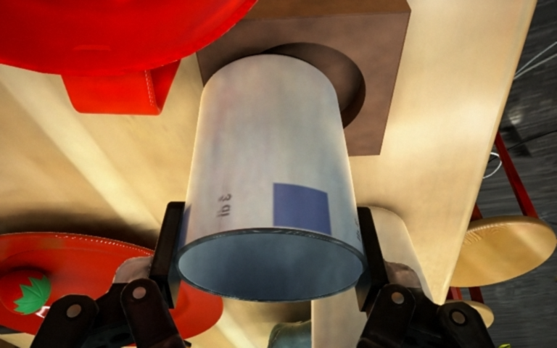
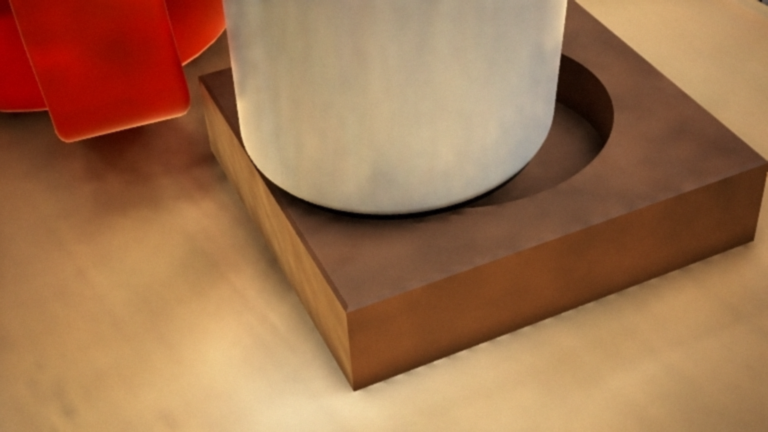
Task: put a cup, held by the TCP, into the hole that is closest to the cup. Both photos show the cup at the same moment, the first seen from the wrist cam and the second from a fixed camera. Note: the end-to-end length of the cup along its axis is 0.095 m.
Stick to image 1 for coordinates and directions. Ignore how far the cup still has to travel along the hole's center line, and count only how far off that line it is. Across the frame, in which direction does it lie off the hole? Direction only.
left
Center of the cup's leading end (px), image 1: (269, 102)
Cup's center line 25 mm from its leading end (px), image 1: (269, 138)
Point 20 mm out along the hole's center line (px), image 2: (458, 39)
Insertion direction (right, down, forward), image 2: [0.05, 0.76, 0.64]
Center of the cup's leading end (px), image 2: (397, 121)
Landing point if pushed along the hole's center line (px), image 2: (397, 131)
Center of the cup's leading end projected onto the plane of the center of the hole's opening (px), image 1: (269, 99)
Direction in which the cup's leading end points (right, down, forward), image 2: [0.03, 0.72, 0.69]
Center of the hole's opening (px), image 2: (459, 114)
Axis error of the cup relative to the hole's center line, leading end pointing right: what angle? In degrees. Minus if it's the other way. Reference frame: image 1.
1
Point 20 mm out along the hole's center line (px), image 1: (300, 124)
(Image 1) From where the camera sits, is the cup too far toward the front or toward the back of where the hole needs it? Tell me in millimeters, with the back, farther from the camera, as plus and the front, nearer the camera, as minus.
-0.8 mm
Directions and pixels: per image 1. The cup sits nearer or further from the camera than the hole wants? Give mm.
Nearer, 0.8 mm.
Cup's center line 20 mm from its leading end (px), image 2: (395, 48)
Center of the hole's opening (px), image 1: (297, 99)
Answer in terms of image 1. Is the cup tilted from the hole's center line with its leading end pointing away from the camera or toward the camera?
Toward
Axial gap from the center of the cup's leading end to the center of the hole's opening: 2.7 mm
